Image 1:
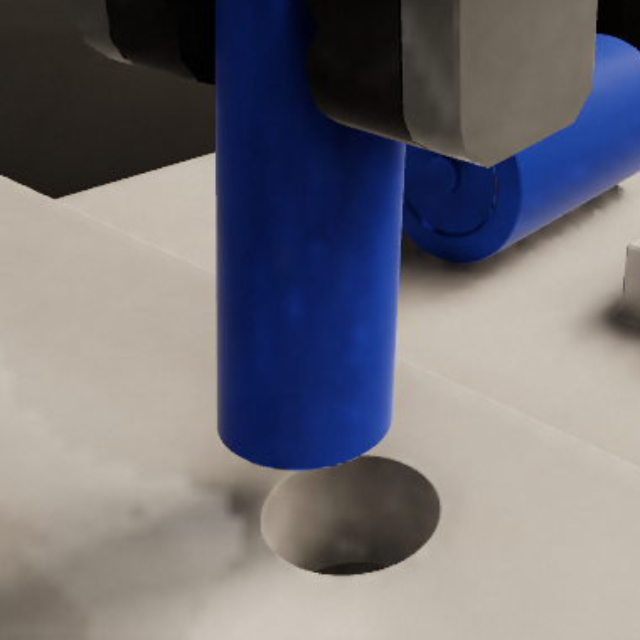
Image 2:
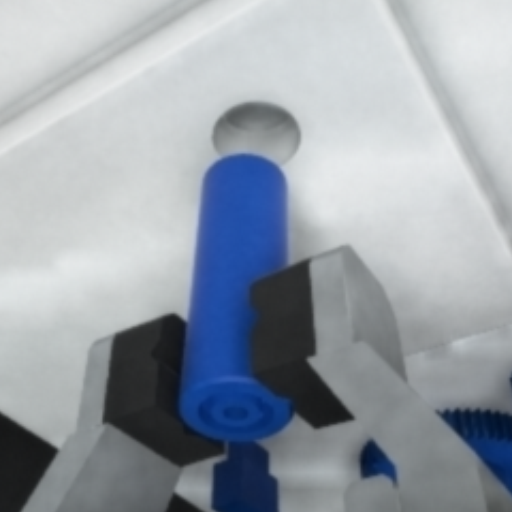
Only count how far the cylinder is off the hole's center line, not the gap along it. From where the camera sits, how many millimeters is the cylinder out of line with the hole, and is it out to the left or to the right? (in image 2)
2 mm, to the left
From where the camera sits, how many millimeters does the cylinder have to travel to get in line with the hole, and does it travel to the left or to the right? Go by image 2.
2 mm, to the right
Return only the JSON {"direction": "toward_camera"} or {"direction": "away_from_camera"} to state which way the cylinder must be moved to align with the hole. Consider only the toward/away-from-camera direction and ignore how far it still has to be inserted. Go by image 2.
{"direction": "toward_camera"}
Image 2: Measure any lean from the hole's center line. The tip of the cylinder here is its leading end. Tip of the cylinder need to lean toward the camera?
Yes
